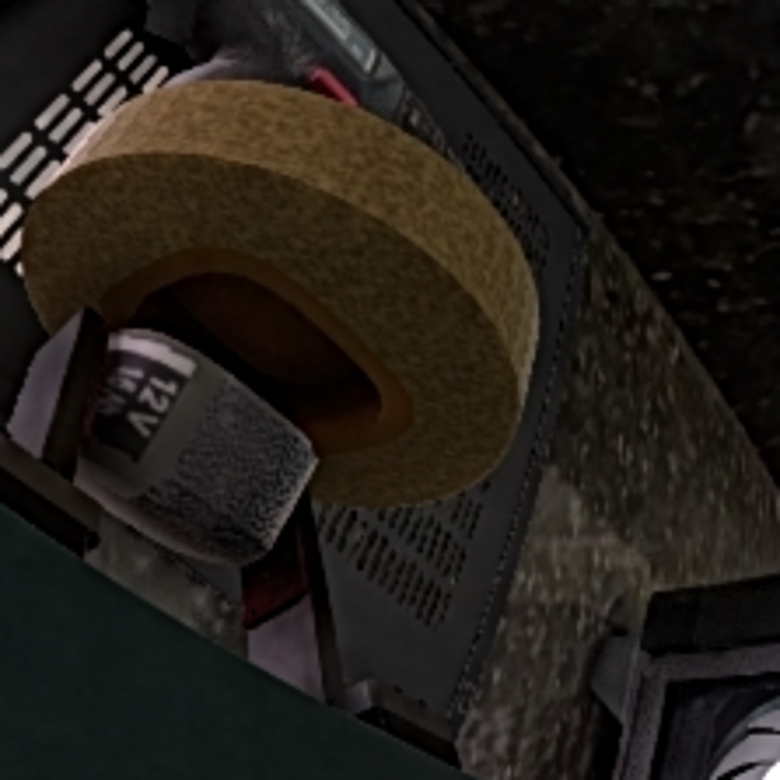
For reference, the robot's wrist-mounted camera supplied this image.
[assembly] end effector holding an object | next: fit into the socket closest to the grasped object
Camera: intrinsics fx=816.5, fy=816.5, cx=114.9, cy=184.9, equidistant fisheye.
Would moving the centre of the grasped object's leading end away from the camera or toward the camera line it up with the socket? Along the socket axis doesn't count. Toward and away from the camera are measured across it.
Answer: Toward

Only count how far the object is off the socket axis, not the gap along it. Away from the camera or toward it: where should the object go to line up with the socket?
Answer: Toward it

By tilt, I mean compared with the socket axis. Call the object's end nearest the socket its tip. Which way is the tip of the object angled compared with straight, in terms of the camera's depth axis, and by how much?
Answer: Toward the camera, 11°

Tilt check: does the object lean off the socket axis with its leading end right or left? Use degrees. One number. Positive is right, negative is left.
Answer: +3

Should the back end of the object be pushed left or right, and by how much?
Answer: Right, 3°

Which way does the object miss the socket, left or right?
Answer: left

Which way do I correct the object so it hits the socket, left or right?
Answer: right

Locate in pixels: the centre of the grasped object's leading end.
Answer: (202,398)

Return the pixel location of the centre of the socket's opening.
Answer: (249,368)

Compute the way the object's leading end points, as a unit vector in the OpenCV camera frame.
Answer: [0.53, -0.73, 0.43]

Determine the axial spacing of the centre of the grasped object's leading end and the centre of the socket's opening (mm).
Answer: 9.0 mm

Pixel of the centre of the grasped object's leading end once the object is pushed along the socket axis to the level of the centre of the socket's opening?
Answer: (219,367)

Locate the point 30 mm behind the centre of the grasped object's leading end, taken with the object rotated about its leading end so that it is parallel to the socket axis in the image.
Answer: (141,509)
